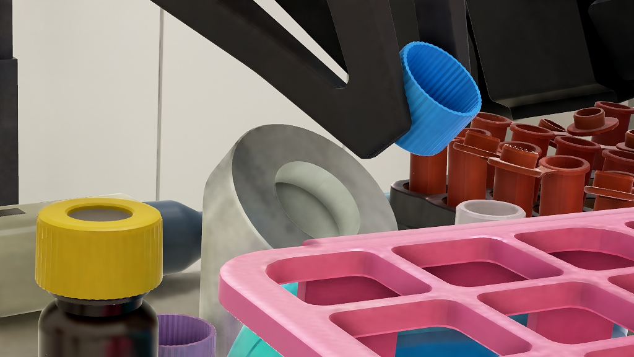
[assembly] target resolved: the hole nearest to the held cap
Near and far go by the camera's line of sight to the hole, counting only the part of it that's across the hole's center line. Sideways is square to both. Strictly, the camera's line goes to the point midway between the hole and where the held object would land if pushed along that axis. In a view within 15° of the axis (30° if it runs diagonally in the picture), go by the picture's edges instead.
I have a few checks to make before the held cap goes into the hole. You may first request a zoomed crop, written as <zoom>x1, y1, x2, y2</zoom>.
<zoom>160, 0, 480, 320</zoom>
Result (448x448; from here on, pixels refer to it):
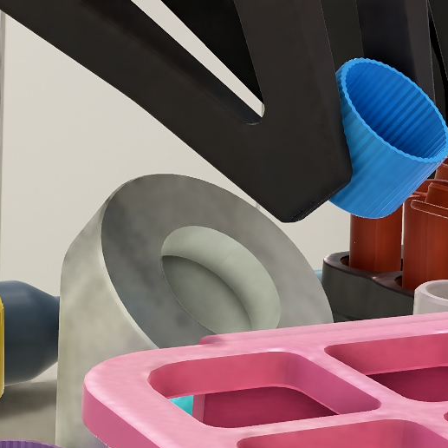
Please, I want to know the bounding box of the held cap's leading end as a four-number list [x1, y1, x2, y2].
[285, 116, 396, 222]
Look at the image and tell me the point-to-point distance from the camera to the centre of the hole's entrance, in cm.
29.7 cm
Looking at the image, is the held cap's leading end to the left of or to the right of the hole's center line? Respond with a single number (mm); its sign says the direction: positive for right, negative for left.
+1.7
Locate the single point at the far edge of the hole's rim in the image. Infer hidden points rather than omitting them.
(250, 252)
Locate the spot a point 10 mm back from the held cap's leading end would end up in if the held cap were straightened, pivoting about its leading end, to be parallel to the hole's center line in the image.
(379, 127)
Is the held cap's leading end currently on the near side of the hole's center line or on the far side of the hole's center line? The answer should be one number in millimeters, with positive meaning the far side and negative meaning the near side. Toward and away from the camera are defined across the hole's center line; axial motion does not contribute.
-0.5
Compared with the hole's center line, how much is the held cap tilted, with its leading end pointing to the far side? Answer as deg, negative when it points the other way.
-1
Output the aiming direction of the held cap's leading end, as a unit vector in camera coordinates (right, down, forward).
[-0.54, 0.60, 0.59]
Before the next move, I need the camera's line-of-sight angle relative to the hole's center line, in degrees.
52°
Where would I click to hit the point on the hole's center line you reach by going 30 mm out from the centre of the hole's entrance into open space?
(323, 172)
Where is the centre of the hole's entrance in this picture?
(221, 282)
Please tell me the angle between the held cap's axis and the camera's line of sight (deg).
59°
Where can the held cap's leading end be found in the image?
(341, 168)
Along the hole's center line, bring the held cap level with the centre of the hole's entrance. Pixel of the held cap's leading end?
(227, 291)
